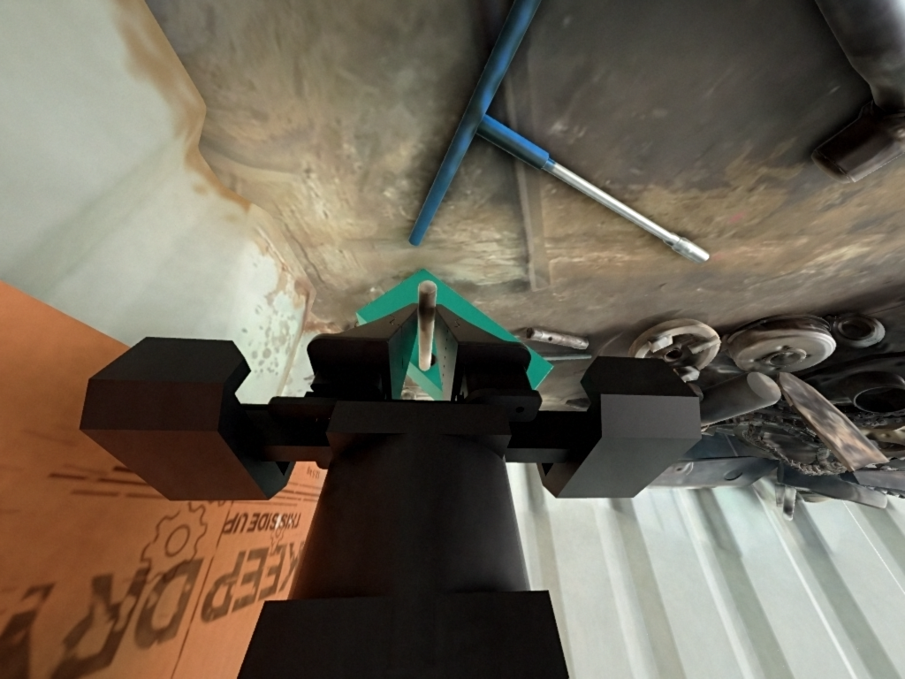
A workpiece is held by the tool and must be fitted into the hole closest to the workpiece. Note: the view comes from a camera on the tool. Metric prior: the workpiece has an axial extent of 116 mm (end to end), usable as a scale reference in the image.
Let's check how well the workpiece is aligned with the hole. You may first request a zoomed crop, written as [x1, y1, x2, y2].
[380, 320, 480, 420]
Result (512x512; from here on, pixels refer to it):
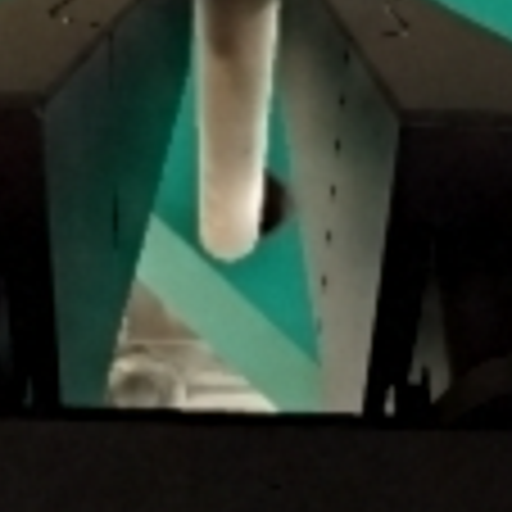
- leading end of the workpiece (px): (228, 236)
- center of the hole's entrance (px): (251, 203)
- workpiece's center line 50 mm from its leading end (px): (233, 109)
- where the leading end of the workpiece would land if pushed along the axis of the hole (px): (228, 250)
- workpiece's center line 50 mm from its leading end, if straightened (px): (235, 82)
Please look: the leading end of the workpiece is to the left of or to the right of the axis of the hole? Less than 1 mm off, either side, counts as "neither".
left
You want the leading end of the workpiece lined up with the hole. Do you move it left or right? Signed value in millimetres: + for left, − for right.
-4
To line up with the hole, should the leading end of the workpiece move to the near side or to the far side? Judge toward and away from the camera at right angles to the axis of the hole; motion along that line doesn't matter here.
far side
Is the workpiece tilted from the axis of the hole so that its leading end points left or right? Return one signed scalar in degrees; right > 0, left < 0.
0
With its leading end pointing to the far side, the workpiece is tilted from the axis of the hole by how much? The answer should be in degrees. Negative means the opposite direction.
+5
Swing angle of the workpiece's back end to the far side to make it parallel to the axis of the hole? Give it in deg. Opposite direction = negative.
+5
